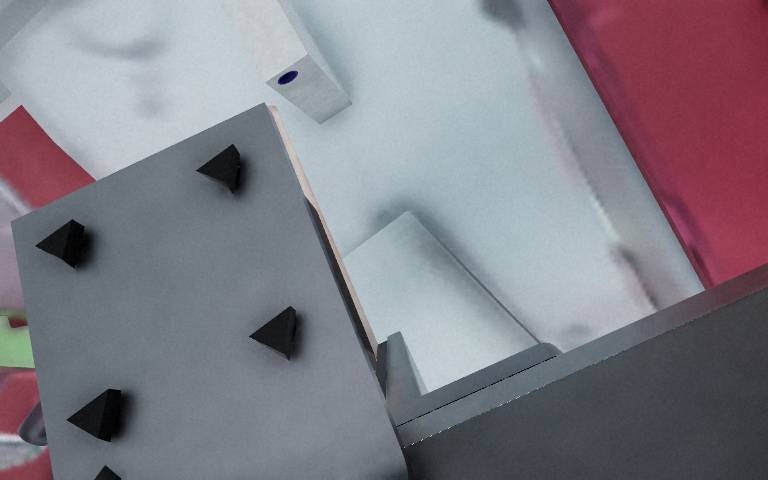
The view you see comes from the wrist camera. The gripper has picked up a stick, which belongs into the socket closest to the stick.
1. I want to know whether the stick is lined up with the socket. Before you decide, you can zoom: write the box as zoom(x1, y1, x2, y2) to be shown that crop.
zoom(160, 30, 330, 200)
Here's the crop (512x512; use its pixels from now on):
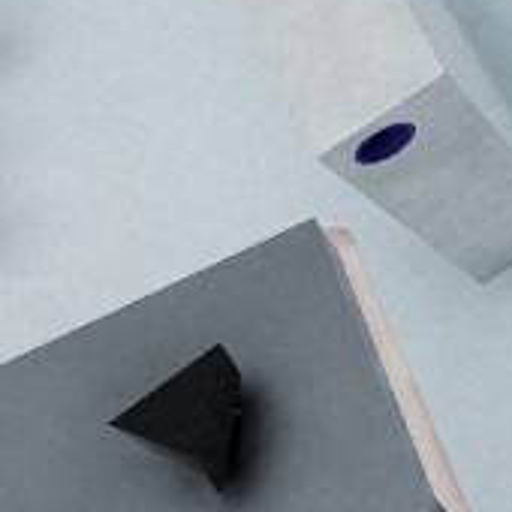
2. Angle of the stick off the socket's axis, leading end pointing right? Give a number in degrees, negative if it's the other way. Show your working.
Leading end at (329, 236)
20 mm back along its center line: (405, 415)
If it were straight, that would be at (428, 413)
The difference has a component of 20.2 px left
At about 10.57 px/mm, that's 20.2 / 10.57 = 1.9 mm
Its back end leans asin(1.9 / 20) = 5° that way, so its leading end points right
Answer: 5
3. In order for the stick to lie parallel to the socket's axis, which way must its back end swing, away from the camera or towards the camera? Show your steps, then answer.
If it were straight, the stick would be seen about 67° from end-on
It's seen about 62° from end-on
Its back end leans 67 - 62 = 5° towards the camera, so its leading end points away from the camera
Answer: away
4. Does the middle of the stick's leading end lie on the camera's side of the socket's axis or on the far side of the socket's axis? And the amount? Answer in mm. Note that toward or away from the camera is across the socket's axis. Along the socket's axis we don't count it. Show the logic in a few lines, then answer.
Leading end at (329, 236), socket at (384, 143)
Gap along the axis ≈ 5.1 mm
Pushed straight in, it lands at (304, 192)
Its miss has a component of 3.9 px away from the camera
Scale that way ≈ 4.47 px/mm
Offset = 3.9 / 4.47 = 0.9 mm
Answer: far side, 0.9 mm
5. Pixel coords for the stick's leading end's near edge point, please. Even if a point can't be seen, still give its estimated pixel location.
(323, 227)
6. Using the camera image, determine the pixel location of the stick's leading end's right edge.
(349, 228)
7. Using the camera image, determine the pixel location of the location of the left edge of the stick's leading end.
(309, 245)
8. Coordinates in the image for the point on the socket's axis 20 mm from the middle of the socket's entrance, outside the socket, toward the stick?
(484, 318)
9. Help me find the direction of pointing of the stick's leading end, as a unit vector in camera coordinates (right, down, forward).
[-0.40, -0.89, 0.21]
